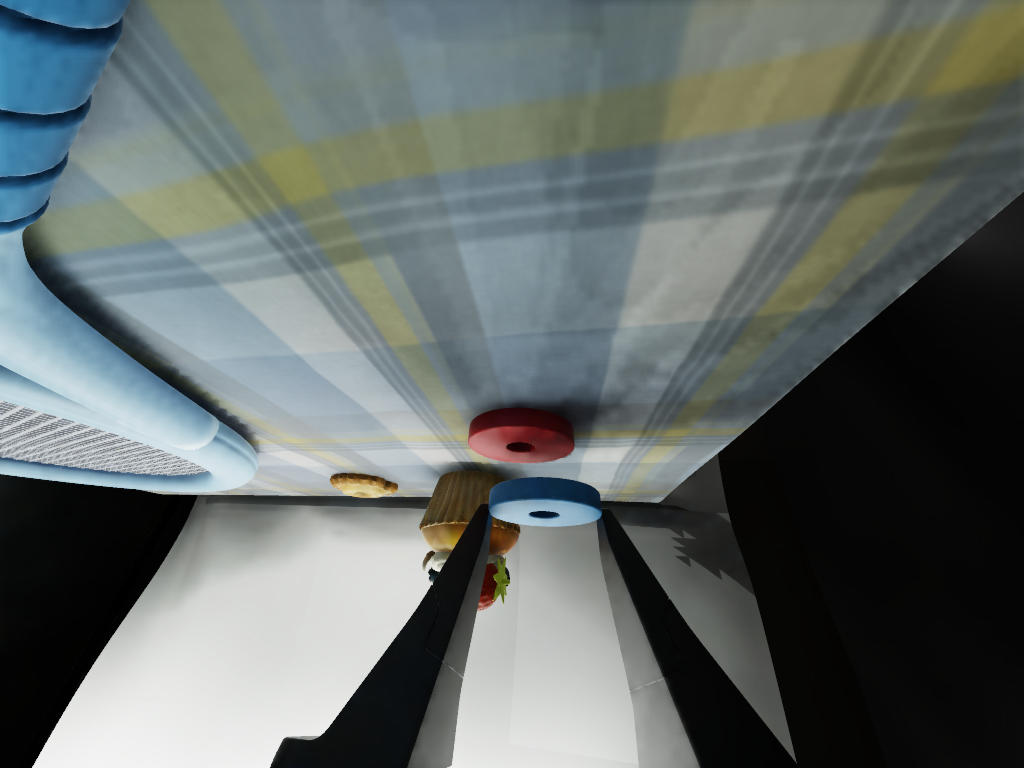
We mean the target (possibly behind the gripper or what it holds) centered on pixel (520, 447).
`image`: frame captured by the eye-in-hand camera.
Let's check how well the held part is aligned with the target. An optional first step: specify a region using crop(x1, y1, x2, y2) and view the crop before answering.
crop(370, 340, 630, 600)
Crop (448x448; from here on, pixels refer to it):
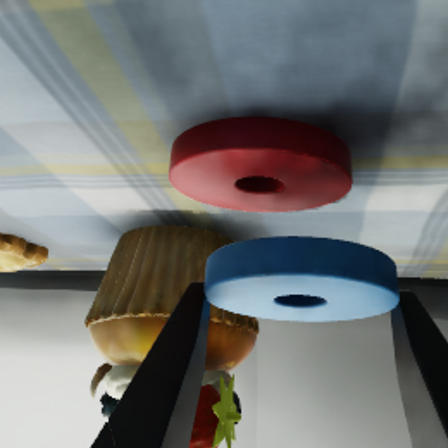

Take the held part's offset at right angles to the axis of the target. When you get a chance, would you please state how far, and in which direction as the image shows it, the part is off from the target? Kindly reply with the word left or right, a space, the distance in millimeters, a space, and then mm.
right 9.8 mm

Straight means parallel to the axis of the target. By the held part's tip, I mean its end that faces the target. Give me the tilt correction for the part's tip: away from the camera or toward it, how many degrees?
Toward the camera, 4.2°

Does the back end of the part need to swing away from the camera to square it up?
Yes

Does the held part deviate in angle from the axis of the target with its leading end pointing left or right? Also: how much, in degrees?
0.2° left

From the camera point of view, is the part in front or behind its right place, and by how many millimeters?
Behind, 7.7 mm

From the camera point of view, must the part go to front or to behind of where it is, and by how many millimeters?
To front, 7.7 mm
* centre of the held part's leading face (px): (299,266)
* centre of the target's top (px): (259,185)
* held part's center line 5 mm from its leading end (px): (300,288)
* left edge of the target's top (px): (168,183)
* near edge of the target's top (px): (256,149)
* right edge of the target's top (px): (353,188)
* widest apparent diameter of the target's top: 186 px
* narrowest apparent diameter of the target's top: 63 px
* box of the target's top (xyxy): [167, 149, 353, 213]
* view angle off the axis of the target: 70.6°
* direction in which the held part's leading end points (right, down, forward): [0.05, -0.82, 0.57]
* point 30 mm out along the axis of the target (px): (254,322)
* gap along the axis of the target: 0.0167 m
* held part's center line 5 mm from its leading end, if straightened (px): (299,288)
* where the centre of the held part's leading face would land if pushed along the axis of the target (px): (299,197)
